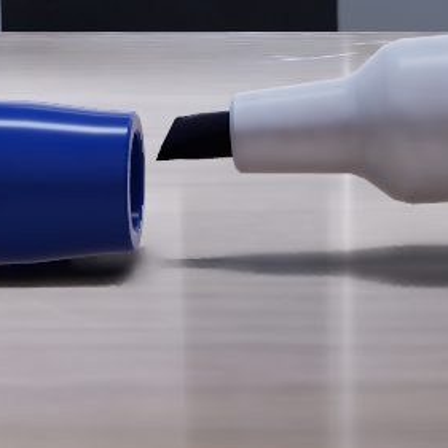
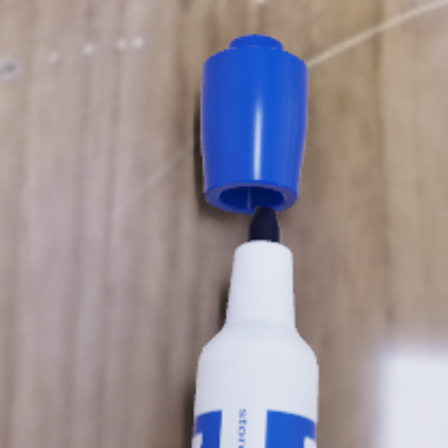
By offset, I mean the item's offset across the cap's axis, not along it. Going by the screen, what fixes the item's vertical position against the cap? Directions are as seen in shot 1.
Bring it lower
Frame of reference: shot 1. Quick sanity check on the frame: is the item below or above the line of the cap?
Above
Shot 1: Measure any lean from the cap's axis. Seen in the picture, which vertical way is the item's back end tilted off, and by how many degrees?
Up, 4°
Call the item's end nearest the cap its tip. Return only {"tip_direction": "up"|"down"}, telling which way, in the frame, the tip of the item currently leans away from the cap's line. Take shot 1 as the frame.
{"tip_direction": "down"}
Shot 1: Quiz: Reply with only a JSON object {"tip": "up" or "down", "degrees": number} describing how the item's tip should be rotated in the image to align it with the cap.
{"tip": "up", "degrees": 4}
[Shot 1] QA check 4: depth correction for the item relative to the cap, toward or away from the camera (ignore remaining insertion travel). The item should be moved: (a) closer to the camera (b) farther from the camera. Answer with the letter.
a
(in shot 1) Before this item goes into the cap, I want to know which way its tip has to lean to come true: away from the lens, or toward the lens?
Toward the lens
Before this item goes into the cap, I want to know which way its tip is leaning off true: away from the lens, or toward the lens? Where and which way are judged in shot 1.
Away from the lens
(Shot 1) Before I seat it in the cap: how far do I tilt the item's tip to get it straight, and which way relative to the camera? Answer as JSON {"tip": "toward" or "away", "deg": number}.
{"tip": "toward", "deg": 2}
